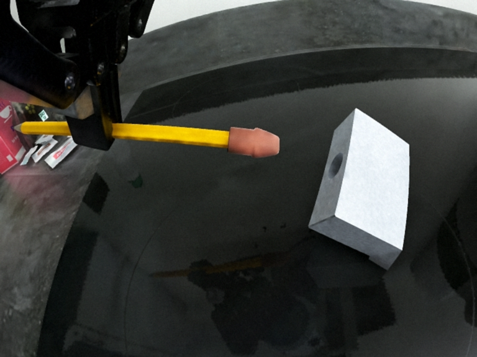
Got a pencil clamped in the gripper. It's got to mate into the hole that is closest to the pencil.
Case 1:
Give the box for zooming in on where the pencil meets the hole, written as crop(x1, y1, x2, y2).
crop(140, 20, 410, 290)
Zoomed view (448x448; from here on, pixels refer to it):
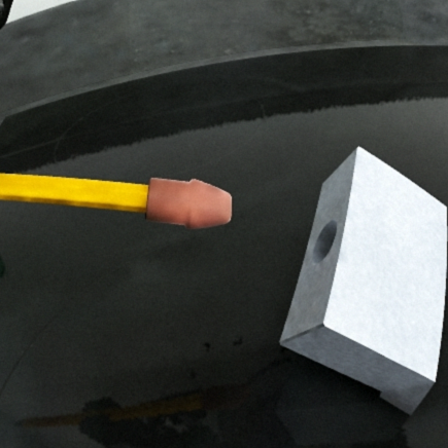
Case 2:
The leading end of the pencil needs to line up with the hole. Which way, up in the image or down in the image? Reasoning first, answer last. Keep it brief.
Leading end at [230, 208], hole at [324, 241]
Gap along the axis ≈ 29.4 mm
Pushed straight in, it lands at [321, 256]
Its miss has a component of 14.6 px down in the image
Scale that way ≈ 3.47 px/mm
Offset = 14.6 / 3.47 = 4.2 mm
So: Up
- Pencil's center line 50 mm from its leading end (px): [48, 189]
